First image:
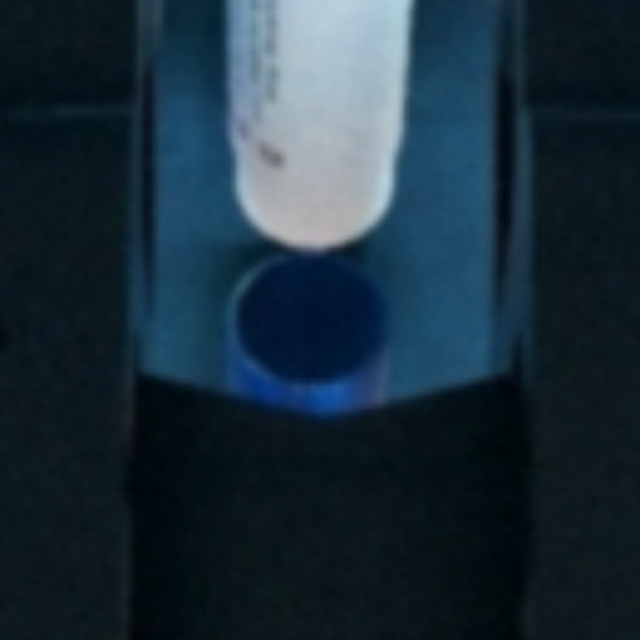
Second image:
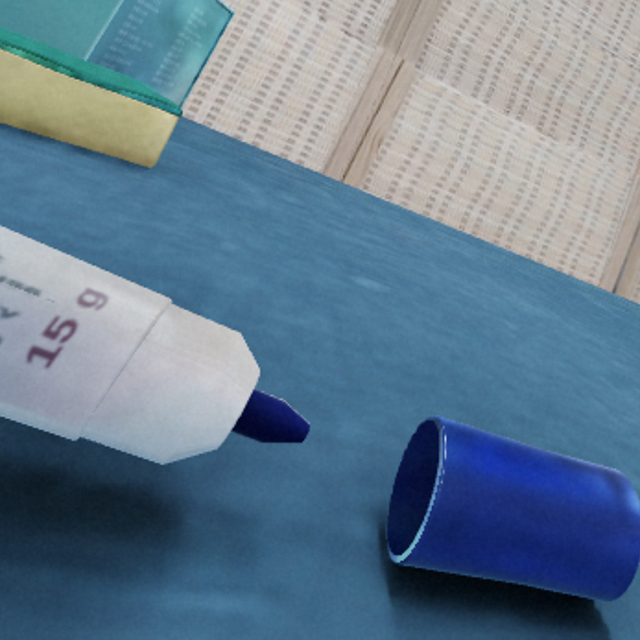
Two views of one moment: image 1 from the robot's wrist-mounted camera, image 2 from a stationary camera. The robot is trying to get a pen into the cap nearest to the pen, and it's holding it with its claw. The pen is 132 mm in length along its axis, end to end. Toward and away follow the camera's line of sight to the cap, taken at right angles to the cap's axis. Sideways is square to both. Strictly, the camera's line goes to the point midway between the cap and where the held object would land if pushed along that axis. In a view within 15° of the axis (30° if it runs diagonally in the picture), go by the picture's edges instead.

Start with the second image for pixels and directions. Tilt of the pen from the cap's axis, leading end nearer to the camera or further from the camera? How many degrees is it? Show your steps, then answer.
Leading end at (305, 433)
20 mm back along its center line: (128, 365)
If it were straight, that would be at (117, 384)
The difference has a component of 0.9 px nearer to the camera
At about 0.84 px/mm, that's 0.9 / 0.84 = 1.1 mm
Its tail end leans asin(1.1 / 20) = 3° that way, so its leading end points further from the camera
Answer: 3 degrees further

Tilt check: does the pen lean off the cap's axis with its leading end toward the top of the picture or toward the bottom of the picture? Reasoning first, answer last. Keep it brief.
Leading end at (305, 433)
20 mm back along its center line: (128, 365)
If it were straight, that would be at (117, 384)
The difference has a component of 21.9 px toward the top of the picture
At about 12.02 px/mm, that's 21.9 / 12.02 = 1.8 mm
Its tail end leans asin(1.8 / 20) = 5° that way, so its leading end points toward the bottom of the picture
Answer: Down
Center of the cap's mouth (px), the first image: (309, 317)
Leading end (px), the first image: (313, 247)
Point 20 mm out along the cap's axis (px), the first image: (313, 189)
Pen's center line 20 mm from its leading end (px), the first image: (316, 130)
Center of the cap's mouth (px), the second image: (413, 483)
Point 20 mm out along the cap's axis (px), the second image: (248, 443)
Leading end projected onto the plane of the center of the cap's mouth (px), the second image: (421, 463)
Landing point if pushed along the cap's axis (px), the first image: (310, 339)

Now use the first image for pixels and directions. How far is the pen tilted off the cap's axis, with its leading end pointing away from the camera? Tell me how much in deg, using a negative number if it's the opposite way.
6
